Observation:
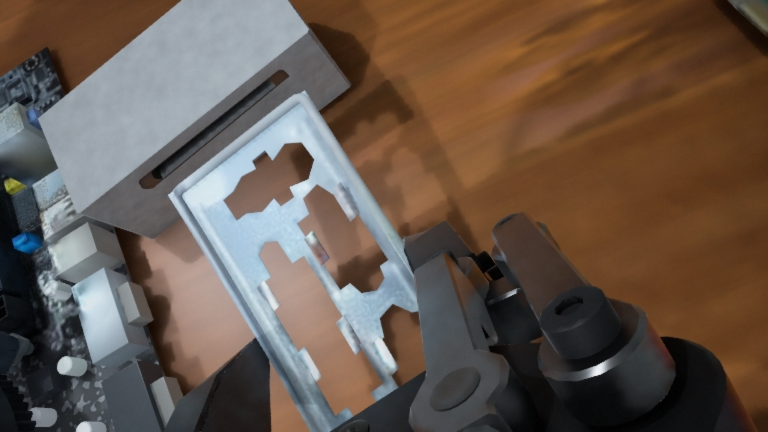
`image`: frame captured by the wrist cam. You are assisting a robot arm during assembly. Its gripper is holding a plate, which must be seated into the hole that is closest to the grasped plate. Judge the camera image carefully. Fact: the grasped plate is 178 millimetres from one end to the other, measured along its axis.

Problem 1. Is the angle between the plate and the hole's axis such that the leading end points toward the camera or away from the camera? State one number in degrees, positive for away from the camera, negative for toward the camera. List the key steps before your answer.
If it were straight, the plate would be seen about 53° from end-on
It's seen about 67° from end-on
Its rear end leans 67 - 53 = 14° away from the camera, so its leading end points toward the camera
Answer: -14

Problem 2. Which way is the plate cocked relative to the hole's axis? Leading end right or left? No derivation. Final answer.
Left

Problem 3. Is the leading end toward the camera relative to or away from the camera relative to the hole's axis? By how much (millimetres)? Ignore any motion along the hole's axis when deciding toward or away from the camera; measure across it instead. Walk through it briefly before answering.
Leading end at (232, 140), hole at (211, 130)
Gap along the axis ≈ 26.3 mm
Pushed straight in, it lands at (196, 78)
Its miss has a component of 52.6 px toward the camera
Scale that way ≈ 2.1 px/mm
Offset = 52.6 / 2.1 = 25.0 mm
Answer: Toward, 25.0 mm
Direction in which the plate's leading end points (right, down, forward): [-0.55, -0.82, 0.17]
